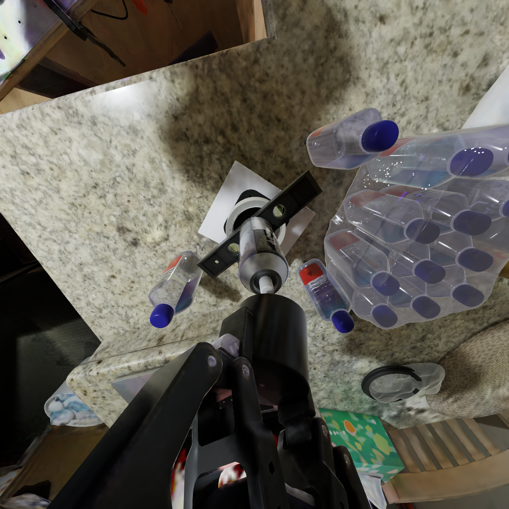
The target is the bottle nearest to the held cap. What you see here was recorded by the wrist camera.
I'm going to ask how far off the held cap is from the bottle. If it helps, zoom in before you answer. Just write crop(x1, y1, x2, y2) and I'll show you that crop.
crop(210, 240, 350, 380)
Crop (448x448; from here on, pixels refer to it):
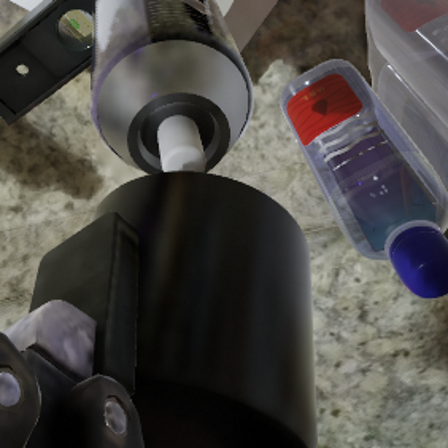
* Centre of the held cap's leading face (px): (196, 252)
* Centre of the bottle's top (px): (184, 166)
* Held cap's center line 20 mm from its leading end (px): (186, 329)
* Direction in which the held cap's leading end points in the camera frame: [0.17, -0.54, 0.82]

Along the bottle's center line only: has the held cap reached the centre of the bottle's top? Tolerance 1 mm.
No
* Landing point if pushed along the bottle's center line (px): (183, 180)

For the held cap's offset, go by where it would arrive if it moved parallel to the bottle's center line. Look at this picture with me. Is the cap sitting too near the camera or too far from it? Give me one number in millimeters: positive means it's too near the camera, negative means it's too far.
-4.3 mm

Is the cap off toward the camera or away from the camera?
away from the camera

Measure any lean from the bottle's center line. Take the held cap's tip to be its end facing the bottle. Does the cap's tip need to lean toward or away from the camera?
It needs to lean away from the camera.

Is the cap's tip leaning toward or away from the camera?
It's leaning toward the camera.

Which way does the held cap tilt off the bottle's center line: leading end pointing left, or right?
Right
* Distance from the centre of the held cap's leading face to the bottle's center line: 4.4 mm
